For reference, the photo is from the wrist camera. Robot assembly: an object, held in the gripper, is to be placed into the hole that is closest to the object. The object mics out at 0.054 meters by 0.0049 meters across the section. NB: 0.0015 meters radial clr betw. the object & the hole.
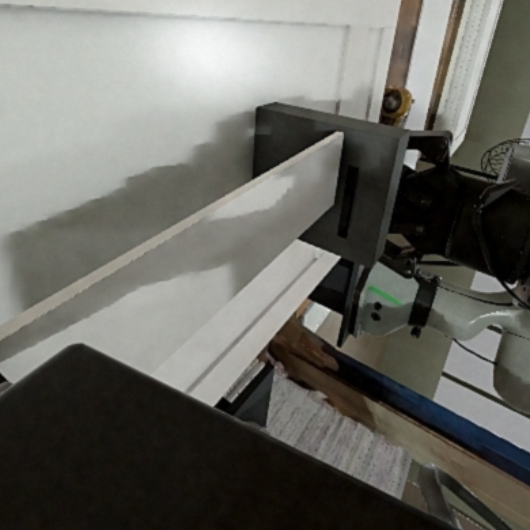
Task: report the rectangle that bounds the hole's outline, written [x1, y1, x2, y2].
[336, 164, 359, 239]
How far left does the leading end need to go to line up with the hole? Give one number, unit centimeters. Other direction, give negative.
-0.93
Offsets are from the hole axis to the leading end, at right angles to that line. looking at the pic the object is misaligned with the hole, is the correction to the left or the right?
to the right
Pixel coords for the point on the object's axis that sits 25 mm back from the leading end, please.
[319, 181]
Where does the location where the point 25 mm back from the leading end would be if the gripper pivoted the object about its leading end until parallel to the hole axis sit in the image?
[319, 180]
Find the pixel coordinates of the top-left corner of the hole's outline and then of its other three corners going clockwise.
[348, 164], [359, 167], [346, 239], [336, 235]
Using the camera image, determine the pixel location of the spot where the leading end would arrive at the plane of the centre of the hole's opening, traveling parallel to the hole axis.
[337, 167]
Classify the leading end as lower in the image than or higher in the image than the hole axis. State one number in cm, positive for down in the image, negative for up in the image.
-2.49
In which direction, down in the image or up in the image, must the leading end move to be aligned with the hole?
down
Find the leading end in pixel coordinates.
[335, 169]
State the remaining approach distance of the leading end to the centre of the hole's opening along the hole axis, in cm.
0.33 cm
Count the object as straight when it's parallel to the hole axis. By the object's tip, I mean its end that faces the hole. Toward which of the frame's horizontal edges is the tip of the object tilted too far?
Toward the top edge
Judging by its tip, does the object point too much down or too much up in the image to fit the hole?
up
